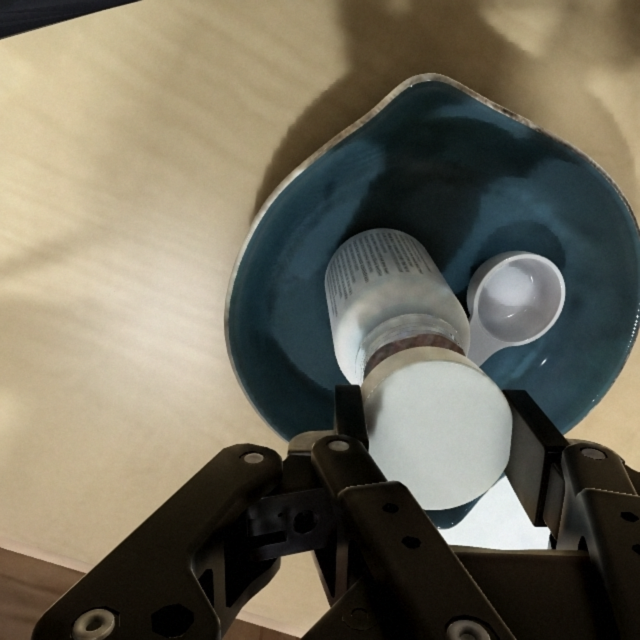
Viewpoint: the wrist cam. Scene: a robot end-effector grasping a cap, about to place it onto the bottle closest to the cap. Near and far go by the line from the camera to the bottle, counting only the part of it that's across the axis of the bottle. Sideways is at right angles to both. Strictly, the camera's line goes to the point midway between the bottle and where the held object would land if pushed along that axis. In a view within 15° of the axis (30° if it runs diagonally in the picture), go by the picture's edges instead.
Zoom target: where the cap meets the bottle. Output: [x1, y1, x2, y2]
[310, 280, 570, 540]
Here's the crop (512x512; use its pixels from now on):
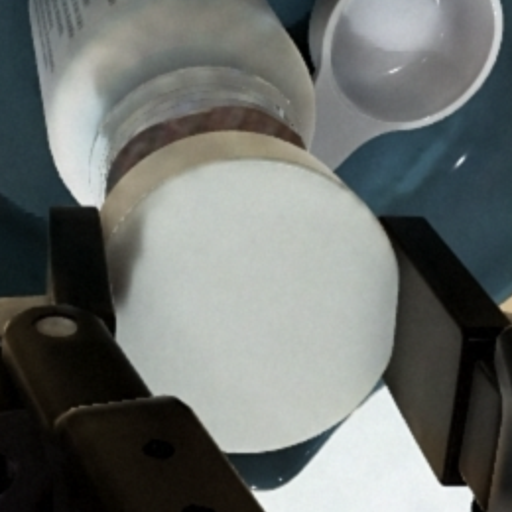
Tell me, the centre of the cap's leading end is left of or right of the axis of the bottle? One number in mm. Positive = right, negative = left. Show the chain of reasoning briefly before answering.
Leading end at [226, 269], bottle at [213, 201]
Gap along the axis ≈ 17.1 mm
Pushed straight on, it lands at [204, 207]
Its miss has a component of 10.7 px left
Scale that way ≈ 6.0 px/mm
Offset = 10.7 / 6.0 = 1.8 mm
So: -1.8
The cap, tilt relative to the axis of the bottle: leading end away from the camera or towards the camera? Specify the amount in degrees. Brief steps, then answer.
If it were straight, the cap would be seen about 40° from end-on
It's seen about 21° from end-on
Its tail end leans 40 - 21 = 19° towards the camera, so its leading end points away from the camera
So: Away, 19°
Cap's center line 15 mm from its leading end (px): [244, 304]
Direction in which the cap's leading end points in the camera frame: [0.02, -0.15, 0.99]
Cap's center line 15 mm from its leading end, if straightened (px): [250, 334]
